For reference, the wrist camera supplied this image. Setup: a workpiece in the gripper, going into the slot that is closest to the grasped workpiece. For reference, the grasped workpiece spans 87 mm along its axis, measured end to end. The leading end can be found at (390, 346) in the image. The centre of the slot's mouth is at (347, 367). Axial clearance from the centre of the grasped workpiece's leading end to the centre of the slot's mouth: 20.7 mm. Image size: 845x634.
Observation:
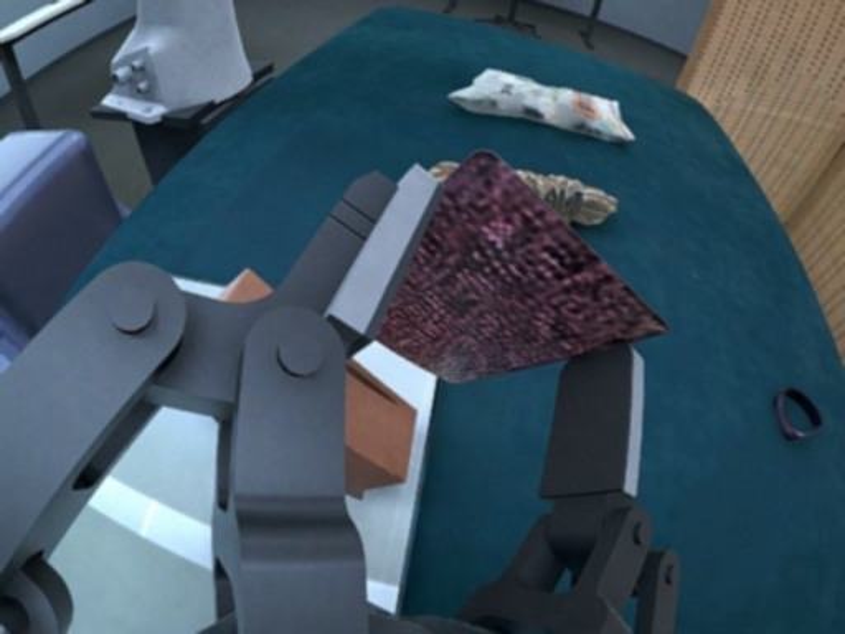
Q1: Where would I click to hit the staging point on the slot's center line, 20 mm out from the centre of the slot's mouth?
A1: (386, 348)
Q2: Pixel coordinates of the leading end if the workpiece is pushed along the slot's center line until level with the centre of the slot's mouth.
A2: (349, 366)
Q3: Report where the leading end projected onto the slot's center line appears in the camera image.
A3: (387, 347)
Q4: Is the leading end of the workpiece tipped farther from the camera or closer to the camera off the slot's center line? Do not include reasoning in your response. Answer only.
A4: Farther
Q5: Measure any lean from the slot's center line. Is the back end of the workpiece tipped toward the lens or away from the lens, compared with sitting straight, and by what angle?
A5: Toward the lens, 26°
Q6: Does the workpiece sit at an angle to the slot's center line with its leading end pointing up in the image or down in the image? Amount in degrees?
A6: Up, 1°
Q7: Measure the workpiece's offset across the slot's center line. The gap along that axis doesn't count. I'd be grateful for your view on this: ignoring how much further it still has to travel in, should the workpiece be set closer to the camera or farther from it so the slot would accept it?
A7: closer
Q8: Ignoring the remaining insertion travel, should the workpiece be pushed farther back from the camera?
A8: No.
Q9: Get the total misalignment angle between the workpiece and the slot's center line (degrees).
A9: 26°
